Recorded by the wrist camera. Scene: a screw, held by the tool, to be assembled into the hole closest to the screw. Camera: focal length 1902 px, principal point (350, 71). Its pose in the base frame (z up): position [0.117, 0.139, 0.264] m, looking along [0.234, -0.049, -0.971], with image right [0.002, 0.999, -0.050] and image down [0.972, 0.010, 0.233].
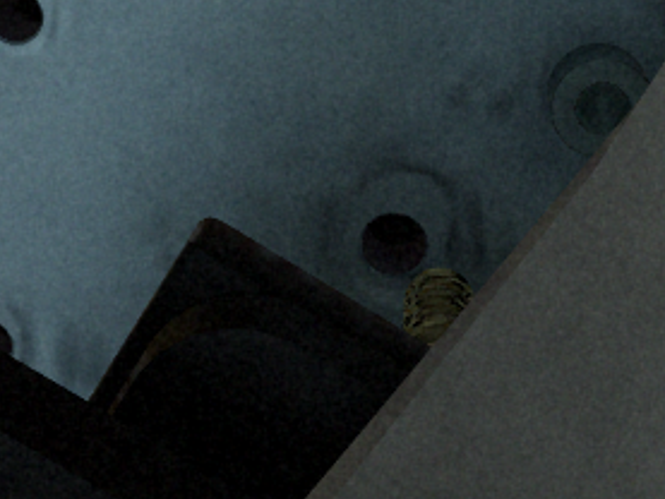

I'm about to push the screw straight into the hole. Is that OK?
No. Move the screw 6 mm left and 4 mm away from the camera. Then slide it straight in.
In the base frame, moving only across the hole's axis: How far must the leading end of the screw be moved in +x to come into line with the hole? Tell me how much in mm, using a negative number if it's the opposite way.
4
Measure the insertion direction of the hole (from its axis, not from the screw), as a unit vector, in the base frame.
[0.00, 0.00, -1.00]
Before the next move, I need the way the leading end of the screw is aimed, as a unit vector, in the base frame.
[0.01, 0.01, -1.00]
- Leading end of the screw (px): (442, 295)
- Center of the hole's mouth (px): (393, 245)
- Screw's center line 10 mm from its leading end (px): (441, 327)
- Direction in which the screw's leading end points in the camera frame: [0.06, -0.23, 0.97]
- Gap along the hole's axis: 29 mm
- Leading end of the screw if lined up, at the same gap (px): (386, 329)
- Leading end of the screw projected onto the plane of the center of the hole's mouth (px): (443, 214)
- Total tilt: 0.6 degrees
